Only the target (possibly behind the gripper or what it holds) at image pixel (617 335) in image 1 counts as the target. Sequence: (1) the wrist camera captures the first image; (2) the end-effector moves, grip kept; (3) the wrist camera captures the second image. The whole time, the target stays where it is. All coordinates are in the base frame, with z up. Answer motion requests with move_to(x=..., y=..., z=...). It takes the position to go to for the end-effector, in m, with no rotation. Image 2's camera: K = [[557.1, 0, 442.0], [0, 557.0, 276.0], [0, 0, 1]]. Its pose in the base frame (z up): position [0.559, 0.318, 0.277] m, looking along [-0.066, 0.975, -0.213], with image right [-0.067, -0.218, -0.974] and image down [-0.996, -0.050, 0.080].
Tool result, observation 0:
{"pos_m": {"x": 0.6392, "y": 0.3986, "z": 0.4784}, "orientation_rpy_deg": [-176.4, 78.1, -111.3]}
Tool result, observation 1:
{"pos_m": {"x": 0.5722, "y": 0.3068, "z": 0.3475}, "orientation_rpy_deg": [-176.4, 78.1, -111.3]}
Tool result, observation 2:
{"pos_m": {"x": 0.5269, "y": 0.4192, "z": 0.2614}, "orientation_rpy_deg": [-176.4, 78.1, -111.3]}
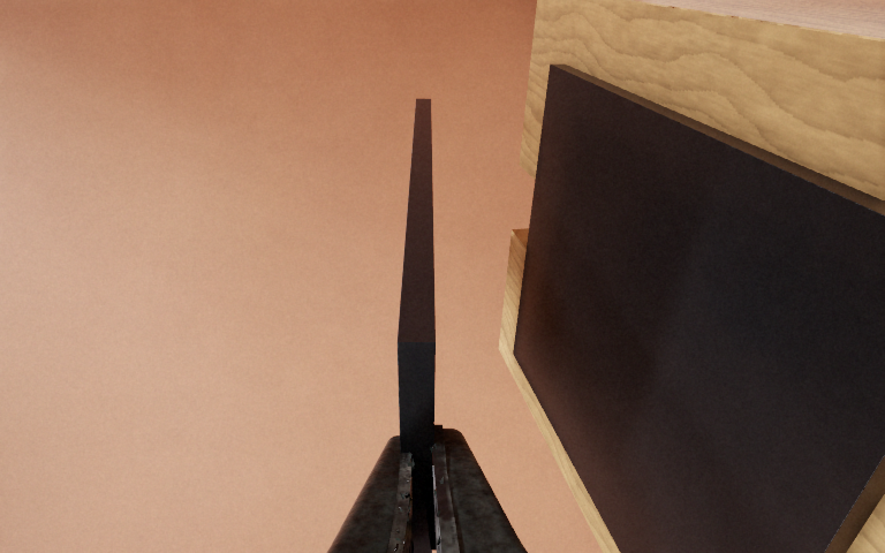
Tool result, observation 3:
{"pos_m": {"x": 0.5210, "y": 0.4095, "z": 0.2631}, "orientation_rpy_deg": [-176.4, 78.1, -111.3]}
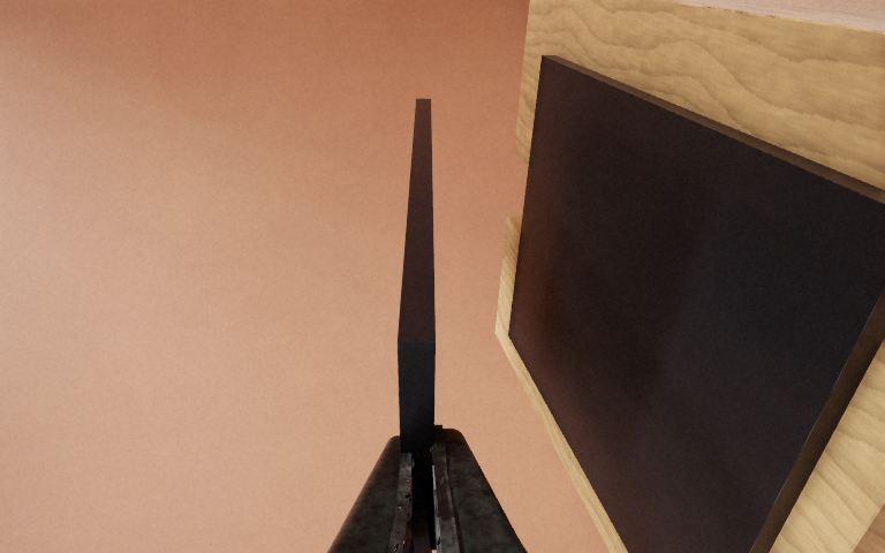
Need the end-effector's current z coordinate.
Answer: 0.2631 m
